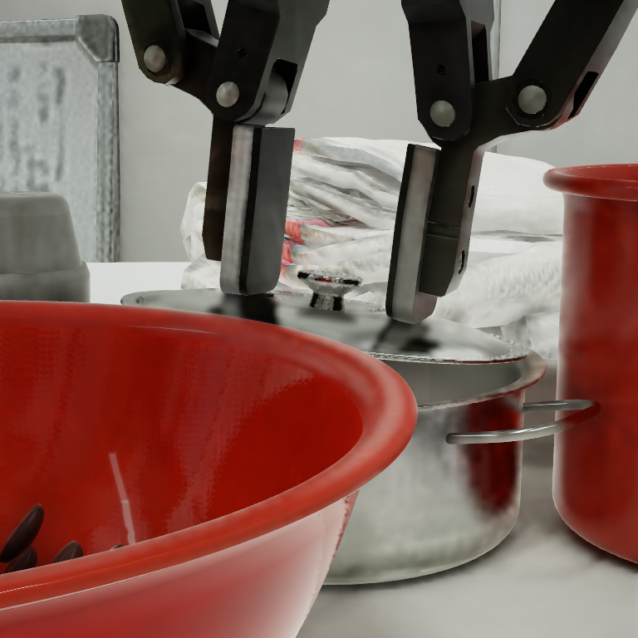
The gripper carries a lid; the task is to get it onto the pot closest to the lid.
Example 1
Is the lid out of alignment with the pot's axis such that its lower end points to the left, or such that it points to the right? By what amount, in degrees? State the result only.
Left, 7°
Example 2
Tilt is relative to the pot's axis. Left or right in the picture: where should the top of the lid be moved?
Left
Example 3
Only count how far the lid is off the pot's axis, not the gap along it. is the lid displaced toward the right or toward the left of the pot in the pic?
toward the left
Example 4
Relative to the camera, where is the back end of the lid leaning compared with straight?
Away from the camera
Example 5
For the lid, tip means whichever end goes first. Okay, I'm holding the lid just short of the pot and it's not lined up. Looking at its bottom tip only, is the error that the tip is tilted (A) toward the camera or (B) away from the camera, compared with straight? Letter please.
A
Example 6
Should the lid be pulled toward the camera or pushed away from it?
pulled
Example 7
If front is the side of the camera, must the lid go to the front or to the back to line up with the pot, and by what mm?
To the front, 2 mm.
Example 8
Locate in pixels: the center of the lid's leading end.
[324, 325]
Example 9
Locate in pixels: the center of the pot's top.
[327, 358]
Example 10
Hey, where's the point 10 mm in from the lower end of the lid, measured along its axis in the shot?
[330, 282]
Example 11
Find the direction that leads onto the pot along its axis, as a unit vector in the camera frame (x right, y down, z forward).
[0.00, 0.98, 0.18]
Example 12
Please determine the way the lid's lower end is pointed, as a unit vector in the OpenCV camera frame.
[-0.13, 0.99, 0.11]
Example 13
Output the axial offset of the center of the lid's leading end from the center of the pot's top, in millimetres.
7 mm
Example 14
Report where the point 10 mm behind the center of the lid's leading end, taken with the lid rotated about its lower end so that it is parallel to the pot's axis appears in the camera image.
[324, 282]
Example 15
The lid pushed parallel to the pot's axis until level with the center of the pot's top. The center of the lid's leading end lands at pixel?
[324, 355]
